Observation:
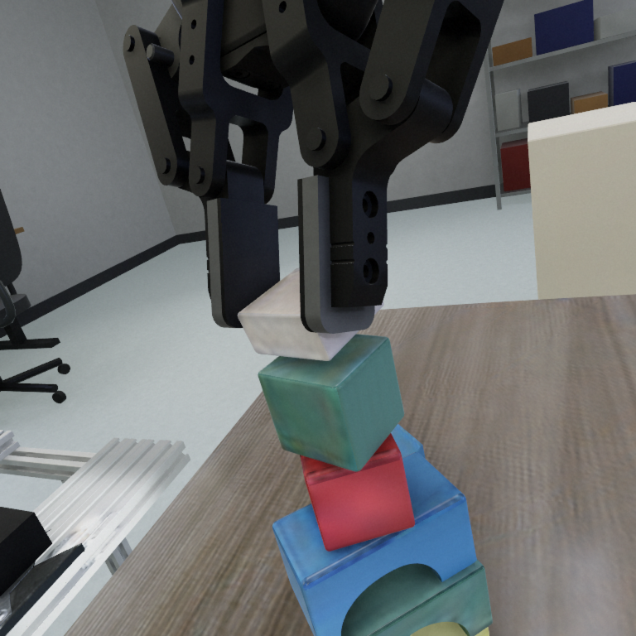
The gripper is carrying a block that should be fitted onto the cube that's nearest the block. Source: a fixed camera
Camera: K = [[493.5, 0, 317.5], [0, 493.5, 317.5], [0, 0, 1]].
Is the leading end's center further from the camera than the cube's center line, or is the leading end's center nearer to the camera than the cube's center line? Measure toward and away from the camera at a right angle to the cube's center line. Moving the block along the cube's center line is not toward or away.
Further
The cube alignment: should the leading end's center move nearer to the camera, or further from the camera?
Nearer
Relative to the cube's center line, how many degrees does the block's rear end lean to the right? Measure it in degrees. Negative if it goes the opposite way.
-7.9
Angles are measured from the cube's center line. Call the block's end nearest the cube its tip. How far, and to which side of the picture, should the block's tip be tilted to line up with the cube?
7.9° to the left
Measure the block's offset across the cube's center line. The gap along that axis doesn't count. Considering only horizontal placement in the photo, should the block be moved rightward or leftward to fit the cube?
It should be moved leftward.
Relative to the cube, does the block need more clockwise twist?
No.
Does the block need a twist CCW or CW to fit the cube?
It needs a 2.8° twist CCW.
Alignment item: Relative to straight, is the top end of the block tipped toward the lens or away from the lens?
The top end is tipped 2.2° toward the lens.
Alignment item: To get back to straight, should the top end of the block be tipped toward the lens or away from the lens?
The top end should be tipped 2.2° away from the lens.
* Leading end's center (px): (320, 330)
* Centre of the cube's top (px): (322, 353)
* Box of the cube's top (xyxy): [253, 327, 392, 388]
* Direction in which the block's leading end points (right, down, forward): [0.35, 0.84, 0.41]
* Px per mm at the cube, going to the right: 3.4
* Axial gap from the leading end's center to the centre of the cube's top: 5 mm
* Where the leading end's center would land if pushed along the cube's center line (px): (323, 345)
